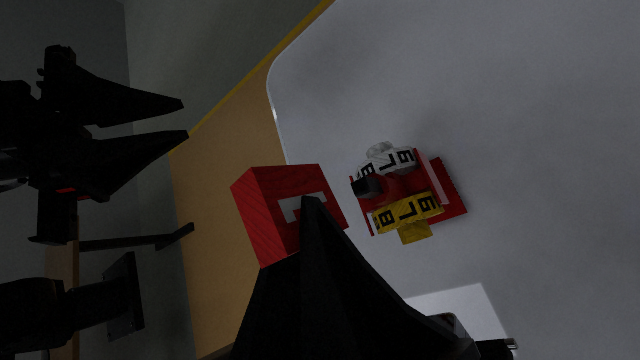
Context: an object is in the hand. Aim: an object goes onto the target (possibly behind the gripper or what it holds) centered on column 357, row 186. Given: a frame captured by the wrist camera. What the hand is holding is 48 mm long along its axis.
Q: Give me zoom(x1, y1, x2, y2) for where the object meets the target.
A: zoom(250, 110, 390, 250)
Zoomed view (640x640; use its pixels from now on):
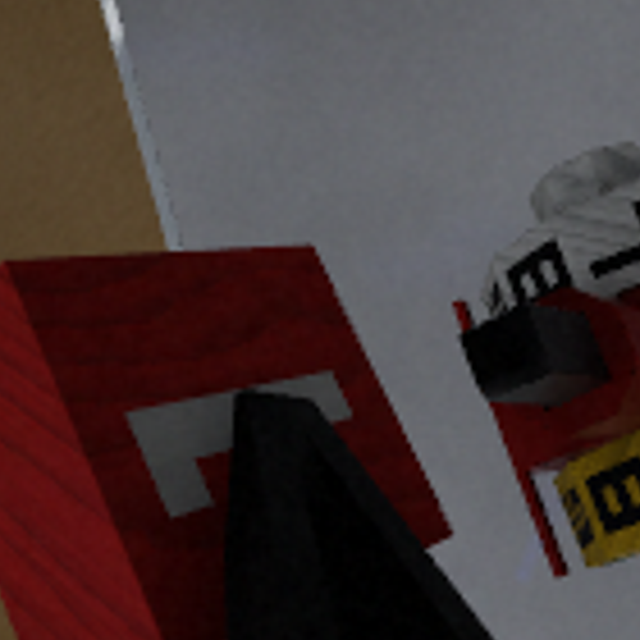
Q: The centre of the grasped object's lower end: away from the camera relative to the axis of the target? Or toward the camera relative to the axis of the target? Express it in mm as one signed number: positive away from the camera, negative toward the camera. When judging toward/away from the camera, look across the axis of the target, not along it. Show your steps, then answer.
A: Leading end at (329, 417), target at (492, 349)
Gap along the axis ≈ 35.8 mm
Pushed straight on, it lands at (462, 420)
Its miss has a component of 24.4 px away from the camera
Scale that way ≈ 5.92 px/mm
Offset = 24.4 / 5.92 = 4.1 mm
Answer: +4.1
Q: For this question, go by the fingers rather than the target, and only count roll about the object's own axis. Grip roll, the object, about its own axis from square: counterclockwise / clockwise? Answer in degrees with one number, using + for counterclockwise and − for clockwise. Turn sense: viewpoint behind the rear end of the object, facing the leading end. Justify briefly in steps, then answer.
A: Across its leading end, its midline runs from (264, 280) to (398, 563)
Square in the fingers, that would run from (264, 280) to (398, 562)
So it's rolled about 0°
Answer: 0
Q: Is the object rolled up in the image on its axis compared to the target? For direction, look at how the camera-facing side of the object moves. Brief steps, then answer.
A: Across its leading end, its midline runs from (264, 280) to (398, 563)
Matched to the target, that would run from (279, 270) to (380, 569)
So it's rolled about 8° up in the image
Answer: Yes
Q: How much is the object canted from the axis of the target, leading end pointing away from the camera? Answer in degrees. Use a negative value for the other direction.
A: -1
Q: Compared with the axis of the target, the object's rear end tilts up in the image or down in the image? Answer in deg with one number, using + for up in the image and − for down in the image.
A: -10
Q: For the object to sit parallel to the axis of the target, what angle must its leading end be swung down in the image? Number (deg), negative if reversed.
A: +10
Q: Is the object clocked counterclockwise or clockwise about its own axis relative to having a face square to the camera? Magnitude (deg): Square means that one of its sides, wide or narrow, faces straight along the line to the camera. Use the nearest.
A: Counterclockwise, 14 degrees
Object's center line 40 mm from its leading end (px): (91, 478)
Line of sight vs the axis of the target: 27 degrees
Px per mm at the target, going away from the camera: 6.0
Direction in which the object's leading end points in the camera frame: [0.60, -0.08, 0.80]
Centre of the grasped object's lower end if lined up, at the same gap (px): (363, 331)
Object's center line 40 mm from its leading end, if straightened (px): (98, 411)
